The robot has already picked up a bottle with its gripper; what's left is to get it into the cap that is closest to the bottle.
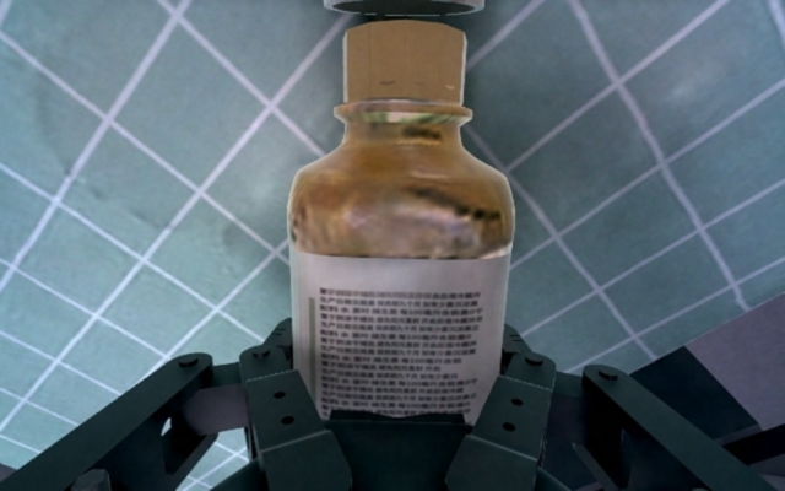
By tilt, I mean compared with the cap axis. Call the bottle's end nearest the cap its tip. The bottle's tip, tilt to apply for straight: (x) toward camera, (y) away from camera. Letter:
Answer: x

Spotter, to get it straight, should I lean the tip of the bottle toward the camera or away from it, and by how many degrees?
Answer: Toward the camera, 12.8°

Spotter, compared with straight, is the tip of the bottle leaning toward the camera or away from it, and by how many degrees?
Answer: Away from the camera, 12.8°
